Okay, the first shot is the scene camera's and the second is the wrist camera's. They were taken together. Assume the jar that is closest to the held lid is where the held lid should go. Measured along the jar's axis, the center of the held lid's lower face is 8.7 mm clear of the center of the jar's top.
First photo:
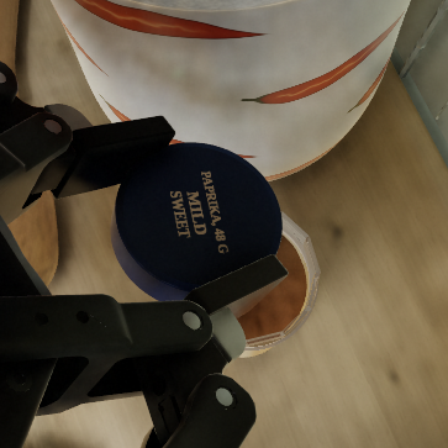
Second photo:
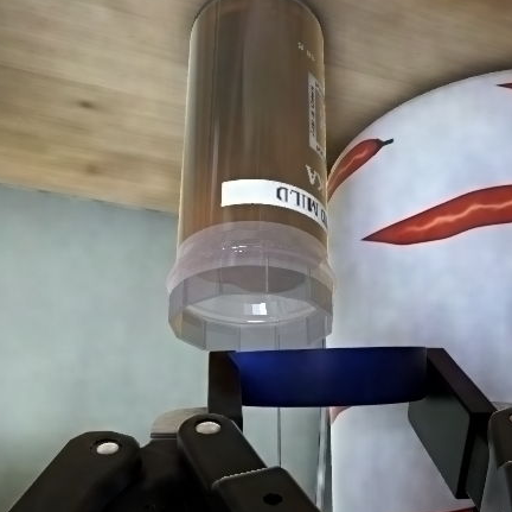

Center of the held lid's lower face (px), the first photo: (191, 232)
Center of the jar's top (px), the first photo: (246, 271)
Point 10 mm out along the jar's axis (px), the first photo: (247, 265)
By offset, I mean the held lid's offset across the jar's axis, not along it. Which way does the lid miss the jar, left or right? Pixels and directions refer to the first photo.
left
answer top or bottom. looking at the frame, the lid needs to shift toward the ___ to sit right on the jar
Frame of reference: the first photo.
bottom
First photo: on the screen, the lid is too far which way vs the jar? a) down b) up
b
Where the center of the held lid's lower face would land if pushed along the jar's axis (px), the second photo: (323, 318)
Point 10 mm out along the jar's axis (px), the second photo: (251, 362)
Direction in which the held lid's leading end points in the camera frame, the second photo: [-0.03, -1.00, 0.00]
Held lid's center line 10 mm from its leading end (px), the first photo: (197, 216)
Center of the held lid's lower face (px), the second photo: (324, 349)
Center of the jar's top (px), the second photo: (251, 327)
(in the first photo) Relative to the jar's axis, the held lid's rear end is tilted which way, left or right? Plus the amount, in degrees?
14° right
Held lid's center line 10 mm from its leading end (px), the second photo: (325, 389)
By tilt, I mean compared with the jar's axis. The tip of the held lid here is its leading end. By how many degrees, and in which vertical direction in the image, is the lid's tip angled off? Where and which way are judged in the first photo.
14° down
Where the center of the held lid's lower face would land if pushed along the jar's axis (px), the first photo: (193, 239)
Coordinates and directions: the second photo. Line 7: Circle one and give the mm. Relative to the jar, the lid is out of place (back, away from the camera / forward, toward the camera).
Forward, toward the camera, 4.9 mm
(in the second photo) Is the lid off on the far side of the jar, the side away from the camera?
No
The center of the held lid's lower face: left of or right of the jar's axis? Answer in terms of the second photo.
Right
